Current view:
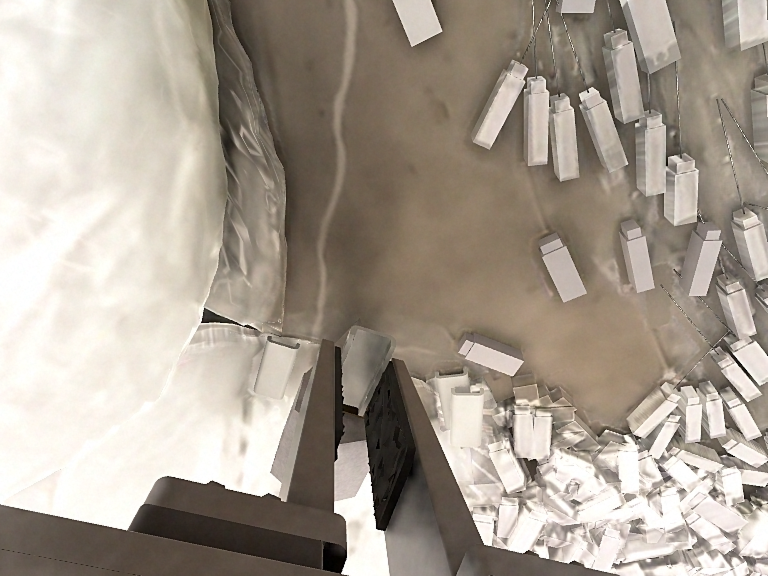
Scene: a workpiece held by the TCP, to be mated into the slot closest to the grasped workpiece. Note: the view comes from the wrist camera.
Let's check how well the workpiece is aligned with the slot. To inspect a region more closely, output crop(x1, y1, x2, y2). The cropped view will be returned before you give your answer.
crop(270, 280, 430, 440)
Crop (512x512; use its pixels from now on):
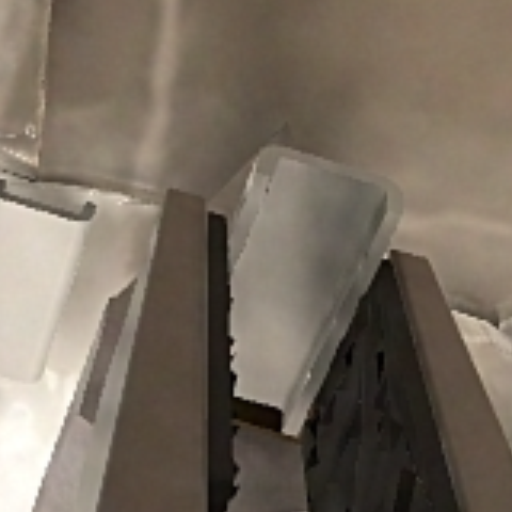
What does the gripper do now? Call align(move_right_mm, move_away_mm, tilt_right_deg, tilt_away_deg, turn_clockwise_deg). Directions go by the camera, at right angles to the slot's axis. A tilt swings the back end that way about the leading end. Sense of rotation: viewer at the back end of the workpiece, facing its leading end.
align(0.2, 4.0, 0, 2, 3)
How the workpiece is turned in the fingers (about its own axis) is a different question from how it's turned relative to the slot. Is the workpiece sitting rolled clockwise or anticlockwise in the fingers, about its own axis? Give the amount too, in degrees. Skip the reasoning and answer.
0°
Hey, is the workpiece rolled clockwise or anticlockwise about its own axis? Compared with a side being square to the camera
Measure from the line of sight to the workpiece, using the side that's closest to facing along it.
Anticlockwise
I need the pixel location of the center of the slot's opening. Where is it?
[237, 396]
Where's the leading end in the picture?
[232, 401]
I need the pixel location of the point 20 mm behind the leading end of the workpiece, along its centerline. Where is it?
[292, 264]
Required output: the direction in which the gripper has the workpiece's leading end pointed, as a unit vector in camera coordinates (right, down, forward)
[-0.33, 0.78, 0.53]
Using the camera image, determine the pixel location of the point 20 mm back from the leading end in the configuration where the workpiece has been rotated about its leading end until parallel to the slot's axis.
[294, 261]
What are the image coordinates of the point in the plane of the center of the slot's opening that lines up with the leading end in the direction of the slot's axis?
[224, 420]
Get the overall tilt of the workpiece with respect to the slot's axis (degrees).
2
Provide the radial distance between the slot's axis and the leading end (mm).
4.0
